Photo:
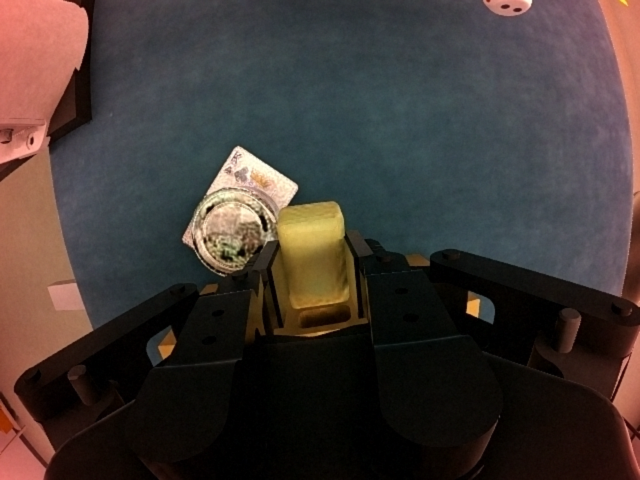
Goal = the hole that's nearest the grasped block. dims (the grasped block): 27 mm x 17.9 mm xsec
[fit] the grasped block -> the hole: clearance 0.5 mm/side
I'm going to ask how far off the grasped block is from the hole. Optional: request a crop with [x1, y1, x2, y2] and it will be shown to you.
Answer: [220, 160, 440, 380]
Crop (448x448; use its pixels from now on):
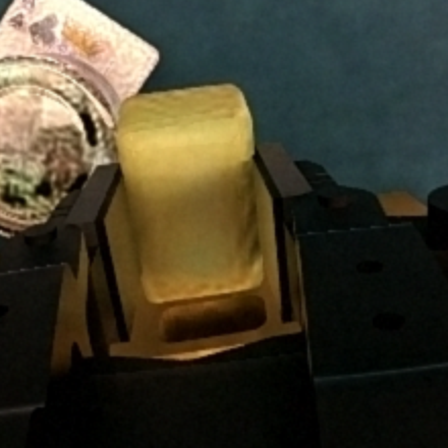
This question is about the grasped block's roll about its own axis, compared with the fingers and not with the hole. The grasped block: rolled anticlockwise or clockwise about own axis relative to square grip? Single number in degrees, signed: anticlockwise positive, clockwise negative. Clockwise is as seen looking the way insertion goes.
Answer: 1
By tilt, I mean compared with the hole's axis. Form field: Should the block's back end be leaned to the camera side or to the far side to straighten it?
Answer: The back end should be leaned 10° to the far side.
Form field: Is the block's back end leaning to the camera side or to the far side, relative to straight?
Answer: The back end leans 10° to the camera side.
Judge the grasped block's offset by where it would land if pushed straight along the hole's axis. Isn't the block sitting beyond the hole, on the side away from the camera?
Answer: No
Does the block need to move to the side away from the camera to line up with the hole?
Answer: Yes
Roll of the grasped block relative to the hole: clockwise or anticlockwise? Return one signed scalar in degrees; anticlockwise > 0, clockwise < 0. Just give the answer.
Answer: -1
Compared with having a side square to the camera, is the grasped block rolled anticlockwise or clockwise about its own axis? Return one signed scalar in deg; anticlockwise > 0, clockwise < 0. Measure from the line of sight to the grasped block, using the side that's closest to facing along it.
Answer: -1
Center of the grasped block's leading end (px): (205, 281)
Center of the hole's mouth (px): (212, 318)
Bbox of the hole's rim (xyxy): [158, 295, 266, 343]
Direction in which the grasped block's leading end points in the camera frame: [0.12, 0.91, 0.39]
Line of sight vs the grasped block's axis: 55°
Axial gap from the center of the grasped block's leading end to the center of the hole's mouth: 16.0 mm
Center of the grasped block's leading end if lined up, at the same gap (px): (204, 261)
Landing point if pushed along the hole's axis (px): (214, 341)
